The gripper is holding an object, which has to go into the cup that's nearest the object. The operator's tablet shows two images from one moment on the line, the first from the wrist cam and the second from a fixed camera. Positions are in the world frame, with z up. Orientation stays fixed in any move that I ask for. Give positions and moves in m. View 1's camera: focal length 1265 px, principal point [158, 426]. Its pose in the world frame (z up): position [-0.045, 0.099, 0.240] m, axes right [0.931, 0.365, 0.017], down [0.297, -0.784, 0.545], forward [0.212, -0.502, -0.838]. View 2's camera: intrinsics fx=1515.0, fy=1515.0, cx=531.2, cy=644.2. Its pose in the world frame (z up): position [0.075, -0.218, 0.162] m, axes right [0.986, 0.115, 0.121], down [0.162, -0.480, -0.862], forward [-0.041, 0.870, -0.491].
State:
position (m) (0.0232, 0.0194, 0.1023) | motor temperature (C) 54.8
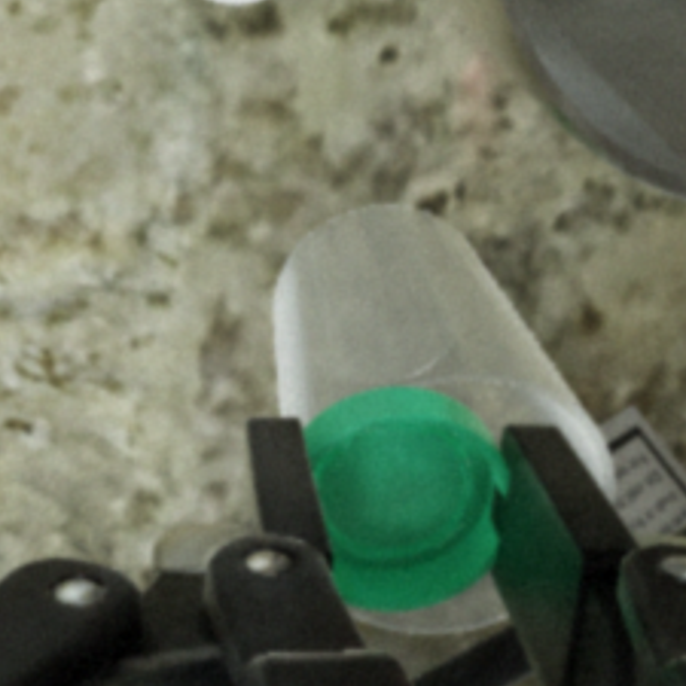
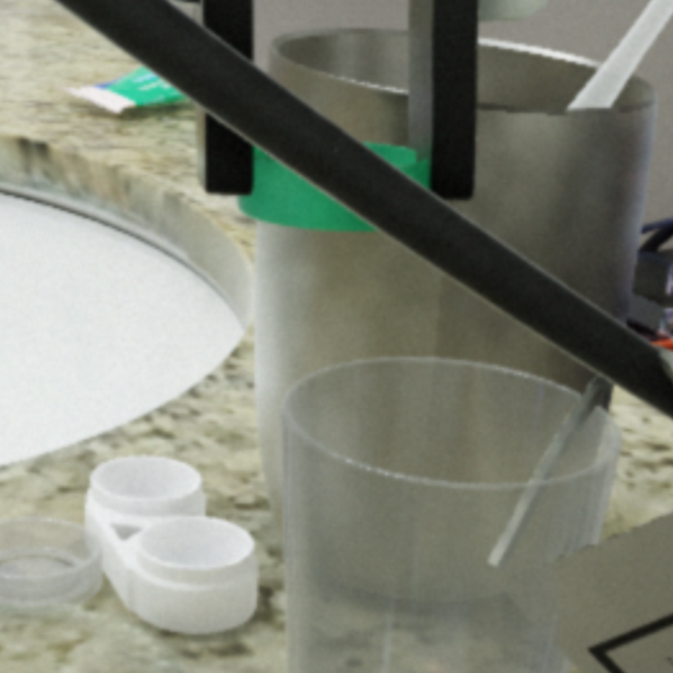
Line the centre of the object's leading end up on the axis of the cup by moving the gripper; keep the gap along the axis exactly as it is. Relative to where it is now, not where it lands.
(0.0240, -0.0159, 0.0000)

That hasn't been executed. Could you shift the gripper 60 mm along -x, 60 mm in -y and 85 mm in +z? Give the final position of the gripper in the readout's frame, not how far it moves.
(-0.0368, -0.0406, 0.1873)
